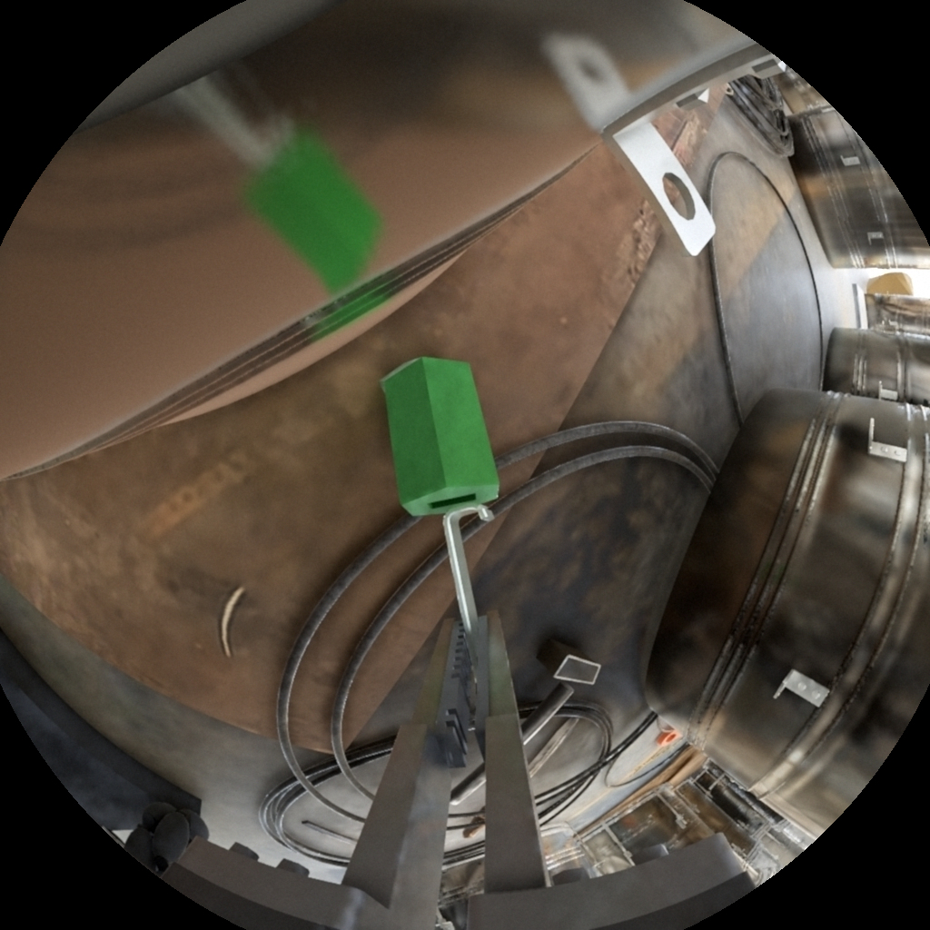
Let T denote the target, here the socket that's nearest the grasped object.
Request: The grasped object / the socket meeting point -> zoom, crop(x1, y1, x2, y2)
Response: crop(340, 490, 550, 700)
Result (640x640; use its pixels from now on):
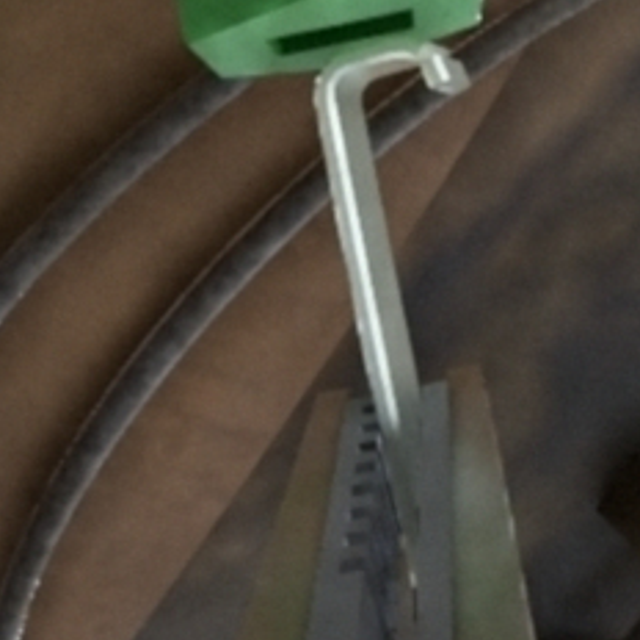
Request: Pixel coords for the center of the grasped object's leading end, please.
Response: x=383, y=47
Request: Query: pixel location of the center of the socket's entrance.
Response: x=342, y=33
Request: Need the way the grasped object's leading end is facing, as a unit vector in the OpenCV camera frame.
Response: [-0.19, -0.93, 0.32]
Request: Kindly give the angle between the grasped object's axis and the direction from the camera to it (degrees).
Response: 78
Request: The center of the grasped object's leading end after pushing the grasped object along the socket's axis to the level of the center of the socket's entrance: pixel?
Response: x=379, y=27
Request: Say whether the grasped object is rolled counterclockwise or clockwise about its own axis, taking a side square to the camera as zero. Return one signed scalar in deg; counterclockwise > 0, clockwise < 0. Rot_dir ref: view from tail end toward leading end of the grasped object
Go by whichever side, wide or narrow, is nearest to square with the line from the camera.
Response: 20
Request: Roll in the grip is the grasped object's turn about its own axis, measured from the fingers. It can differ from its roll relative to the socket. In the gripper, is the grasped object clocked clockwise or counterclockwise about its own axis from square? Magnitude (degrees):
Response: 16° counterclockwise
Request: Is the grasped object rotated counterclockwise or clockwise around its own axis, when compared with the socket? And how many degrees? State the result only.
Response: 20° counterclockwise
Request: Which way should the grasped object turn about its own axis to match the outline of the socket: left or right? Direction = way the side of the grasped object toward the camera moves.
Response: right
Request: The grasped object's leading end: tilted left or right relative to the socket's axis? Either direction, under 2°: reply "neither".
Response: neither
